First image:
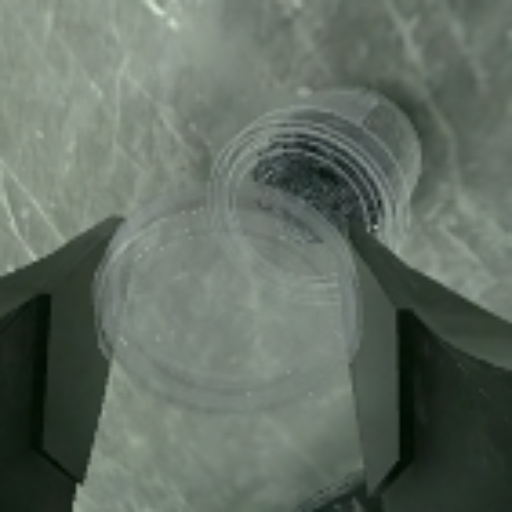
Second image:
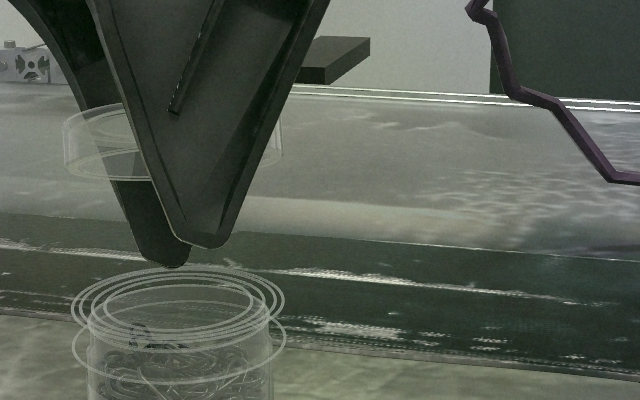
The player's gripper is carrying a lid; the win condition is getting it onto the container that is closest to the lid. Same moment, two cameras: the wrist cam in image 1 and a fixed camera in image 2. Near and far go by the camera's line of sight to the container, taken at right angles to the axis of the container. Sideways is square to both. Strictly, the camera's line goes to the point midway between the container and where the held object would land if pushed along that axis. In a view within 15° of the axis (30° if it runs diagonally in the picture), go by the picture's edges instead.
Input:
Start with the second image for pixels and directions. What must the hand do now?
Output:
Tilt the lid's tail end 23.0 deg nearer to the camera, pivoting on its leading end. Shift the lid 2.1 mm further from the camera. Then slide it straight on.
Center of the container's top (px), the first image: [296, 218]
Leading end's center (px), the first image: [228, 290]
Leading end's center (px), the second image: [175, 164]
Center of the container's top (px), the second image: [178, 300]
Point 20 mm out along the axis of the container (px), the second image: [176, 231]
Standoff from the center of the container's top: 39.6 mm
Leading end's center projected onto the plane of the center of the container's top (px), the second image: [180, 302]
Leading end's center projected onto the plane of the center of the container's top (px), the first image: [289, 216]
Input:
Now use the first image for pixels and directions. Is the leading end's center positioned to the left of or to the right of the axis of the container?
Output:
Left
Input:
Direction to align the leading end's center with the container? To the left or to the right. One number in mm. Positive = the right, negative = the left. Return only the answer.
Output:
1.8
